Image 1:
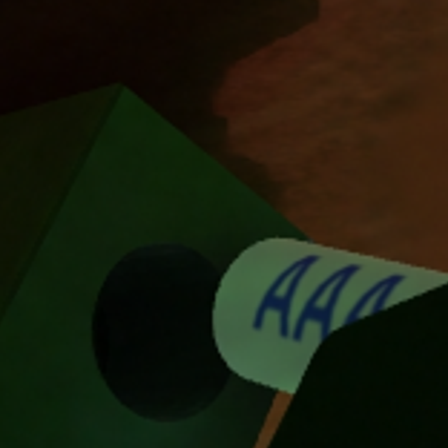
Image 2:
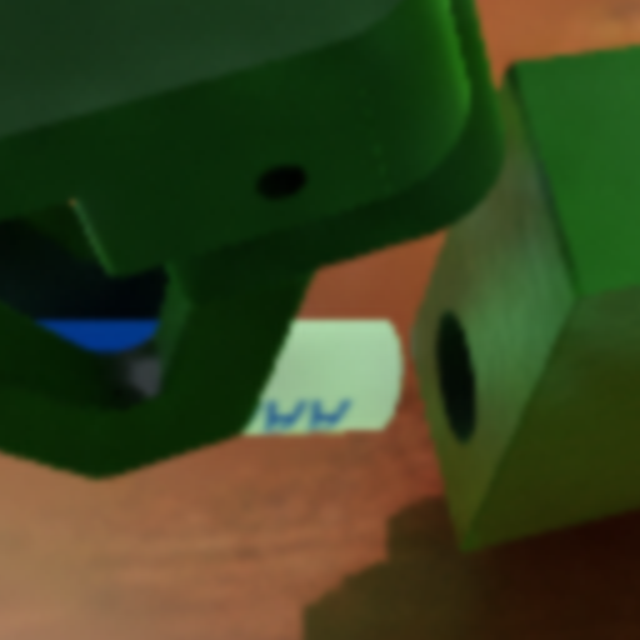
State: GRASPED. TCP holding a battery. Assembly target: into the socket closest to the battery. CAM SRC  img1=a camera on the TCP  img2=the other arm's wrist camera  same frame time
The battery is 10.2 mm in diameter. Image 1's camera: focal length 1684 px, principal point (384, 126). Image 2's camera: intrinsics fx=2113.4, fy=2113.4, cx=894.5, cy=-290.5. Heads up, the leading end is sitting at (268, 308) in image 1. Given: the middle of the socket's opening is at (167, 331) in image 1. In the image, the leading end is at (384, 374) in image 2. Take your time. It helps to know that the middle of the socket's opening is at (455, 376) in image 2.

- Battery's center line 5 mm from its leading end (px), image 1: (312, 321)
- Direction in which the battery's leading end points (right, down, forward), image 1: [-0.65, -0.08, 0.76]
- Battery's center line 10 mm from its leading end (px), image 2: (285, 376)
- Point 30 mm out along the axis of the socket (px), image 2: (134, 443)
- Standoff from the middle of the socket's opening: 5.7 mm
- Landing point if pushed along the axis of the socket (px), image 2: (441, 362)
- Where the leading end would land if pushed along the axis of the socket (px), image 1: (218, 314)
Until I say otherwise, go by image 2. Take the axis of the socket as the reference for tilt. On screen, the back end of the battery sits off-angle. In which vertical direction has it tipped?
Up
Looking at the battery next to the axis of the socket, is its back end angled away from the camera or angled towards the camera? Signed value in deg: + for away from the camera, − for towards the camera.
-10
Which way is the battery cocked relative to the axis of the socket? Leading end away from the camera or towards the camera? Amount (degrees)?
Away, 10°
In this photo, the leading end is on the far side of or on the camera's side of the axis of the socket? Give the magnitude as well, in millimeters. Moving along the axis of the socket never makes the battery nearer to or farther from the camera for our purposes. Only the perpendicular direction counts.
Far side, 4.5 mm
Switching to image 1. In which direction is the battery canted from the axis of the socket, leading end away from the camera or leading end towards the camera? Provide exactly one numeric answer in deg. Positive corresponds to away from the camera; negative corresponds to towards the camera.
3
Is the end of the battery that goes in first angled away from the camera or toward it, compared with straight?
away
